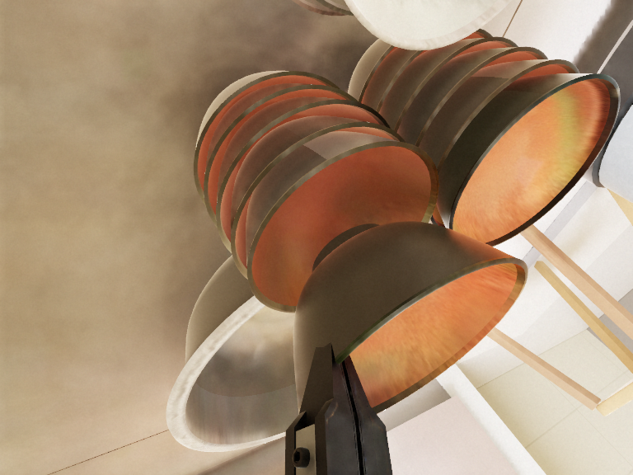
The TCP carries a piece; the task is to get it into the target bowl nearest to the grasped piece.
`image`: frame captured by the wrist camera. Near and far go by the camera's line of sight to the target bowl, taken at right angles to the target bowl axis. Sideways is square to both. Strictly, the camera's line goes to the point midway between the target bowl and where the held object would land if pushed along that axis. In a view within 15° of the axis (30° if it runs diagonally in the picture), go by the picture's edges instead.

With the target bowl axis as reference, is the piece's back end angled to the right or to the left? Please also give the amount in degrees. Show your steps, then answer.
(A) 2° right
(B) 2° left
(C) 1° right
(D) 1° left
Leading end at [351, 256]
50 mm back along its center line: [402, 327]
If it were straight, that would be at [405, 325]
The difference has a component of 4.0 px to the left
At about 2.05 px/mm, that's 4.0 / 2.05 = 2.0 mm
Its back end leans asin(2.0 / 50) = 2° that way, so its leading end points to the right
So: B
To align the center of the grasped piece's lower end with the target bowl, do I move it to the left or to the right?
Right
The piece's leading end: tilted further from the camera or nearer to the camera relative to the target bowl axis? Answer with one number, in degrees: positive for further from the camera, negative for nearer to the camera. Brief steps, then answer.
Leading end at [351, 256]
50 mm back along its center line: [402, 327]
If it were straight, that would be at [405, 325]
The difference has a component of 0.0 px further from the camera
At about 0.71 px/mm, that's 0.0 / 0.71 = 0.0 mm
Its back end leans asin(0.0 / 50) = 0° that way
So: 0
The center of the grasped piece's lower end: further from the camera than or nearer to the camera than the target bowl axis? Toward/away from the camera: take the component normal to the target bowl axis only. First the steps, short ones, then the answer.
Leading end at [351, 256], target bowl at [350, 240]
Gap along the axis ≈ 5.5 mm
Pushed straight in, it lands at [346, 250]
Its miss has a component of 5.1 px further from the camera
Scale that way ≈ 0.97 px/mm
Offset = 5.1 / 0.97 = 5.3 mm
So: Further
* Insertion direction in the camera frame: [-0.47, -0.64, 0.61]
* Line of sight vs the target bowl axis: 56°
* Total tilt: 2°
